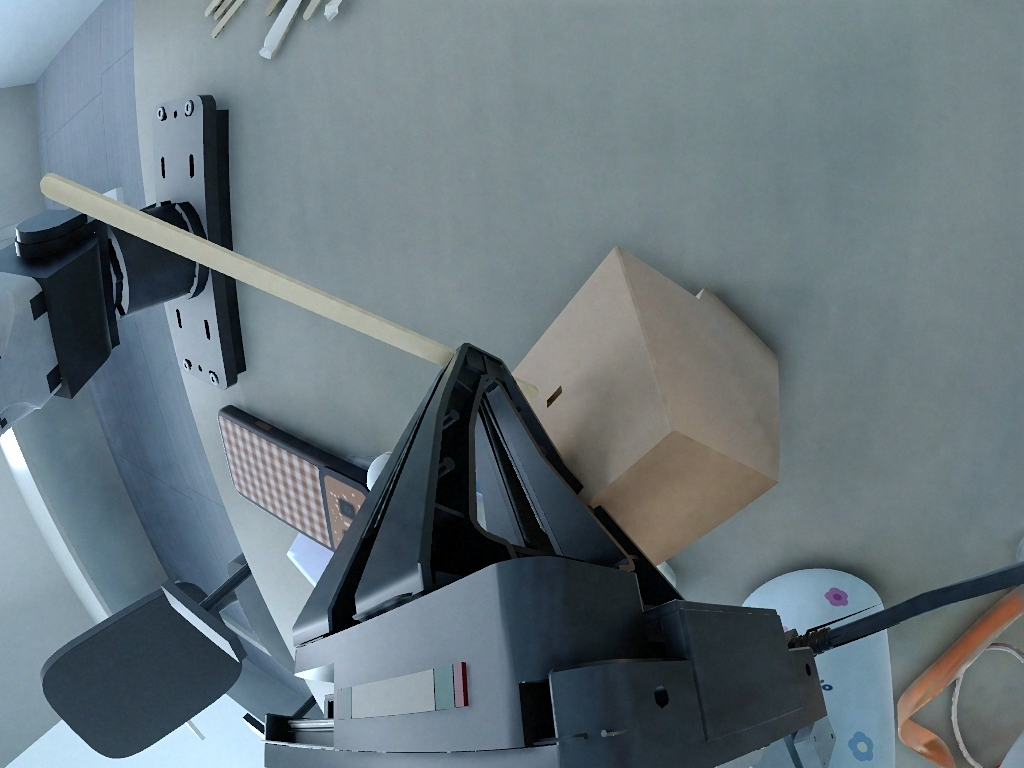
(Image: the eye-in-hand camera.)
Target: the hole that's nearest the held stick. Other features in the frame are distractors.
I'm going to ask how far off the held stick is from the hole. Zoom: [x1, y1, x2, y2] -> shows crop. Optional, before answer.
[500, 360, 600, 460]
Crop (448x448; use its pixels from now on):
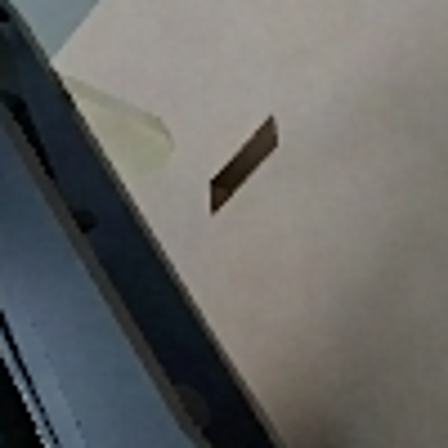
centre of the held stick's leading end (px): (159, 160)
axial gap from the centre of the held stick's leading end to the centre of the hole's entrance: 6 mm
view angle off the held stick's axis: 52°
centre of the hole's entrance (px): (242, 164)
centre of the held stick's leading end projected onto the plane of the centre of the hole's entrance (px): (230, 192)
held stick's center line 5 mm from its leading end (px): (102, 136)
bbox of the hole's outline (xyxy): [209, 110, 278, 218]
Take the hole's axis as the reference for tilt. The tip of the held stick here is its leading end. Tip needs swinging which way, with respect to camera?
Toward the camera.
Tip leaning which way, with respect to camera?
Away from the camera.
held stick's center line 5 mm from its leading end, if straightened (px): (94, 131)
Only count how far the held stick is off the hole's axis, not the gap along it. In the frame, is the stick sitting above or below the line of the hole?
Below
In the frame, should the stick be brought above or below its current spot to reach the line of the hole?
Above
